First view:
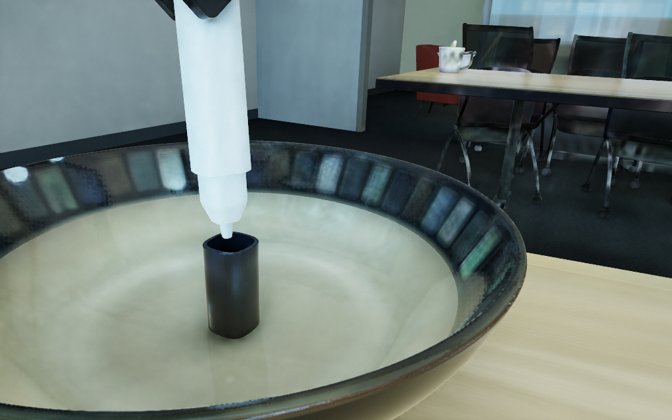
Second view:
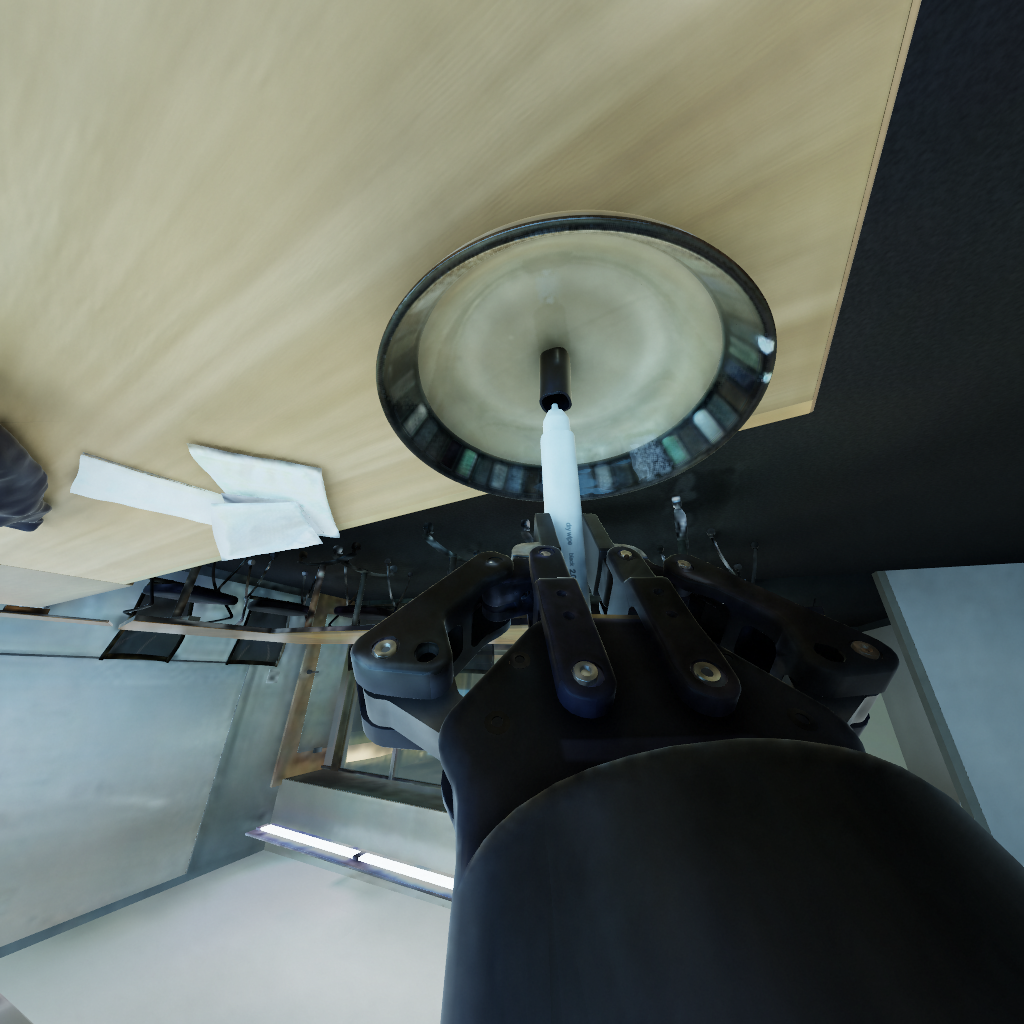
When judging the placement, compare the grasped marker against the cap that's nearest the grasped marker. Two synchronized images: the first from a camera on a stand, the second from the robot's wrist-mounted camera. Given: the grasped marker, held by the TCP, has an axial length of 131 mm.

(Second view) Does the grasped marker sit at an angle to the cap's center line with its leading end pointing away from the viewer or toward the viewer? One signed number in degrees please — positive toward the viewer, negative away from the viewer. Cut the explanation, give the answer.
-1

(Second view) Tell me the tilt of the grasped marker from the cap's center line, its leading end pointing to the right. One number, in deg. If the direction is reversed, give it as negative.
-2

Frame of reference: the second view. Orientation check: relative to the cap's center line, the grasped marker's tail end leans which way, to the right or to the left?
Right

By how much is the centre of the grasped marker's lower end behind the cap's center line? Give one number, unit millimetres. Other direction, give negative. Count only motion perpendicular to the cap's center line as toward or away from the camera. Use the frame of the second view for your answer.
-1.9

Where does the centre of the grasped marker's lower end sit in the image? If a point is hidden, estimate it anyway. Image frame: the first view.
(227, 238)

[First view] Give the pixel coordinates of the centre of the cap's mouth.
(231, 242)

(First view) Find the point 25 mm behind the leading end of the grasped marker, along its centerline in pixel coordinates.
(221, 169)

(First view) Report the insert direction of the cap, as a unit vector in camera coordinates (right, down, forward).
[-0.04, 0.94, 0.35]

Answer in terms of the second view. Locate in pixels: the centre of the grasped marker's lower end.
(554, 404)

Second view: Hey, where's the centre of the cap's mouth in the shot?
(555, 403)

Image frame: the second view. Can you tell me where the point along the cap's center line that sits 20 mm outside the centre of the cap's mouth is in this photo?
(556, 431)

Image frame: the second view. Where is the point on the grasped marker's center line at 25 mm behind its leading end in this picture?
(557, 440)

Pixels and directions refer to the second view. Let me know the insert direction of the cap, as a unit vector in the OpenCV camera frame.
[0.03, -0.91, 0.41]

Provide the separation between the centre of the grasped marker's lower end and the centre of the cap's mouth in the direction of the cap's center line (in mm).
2.4

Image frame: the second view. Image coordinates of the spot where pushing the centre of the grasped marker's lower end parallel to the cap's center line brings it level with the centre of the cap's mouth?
(554, 401)

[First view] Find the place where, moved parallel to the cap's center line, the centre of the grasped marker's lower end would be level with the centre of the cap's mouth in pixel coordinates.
(227, 244)
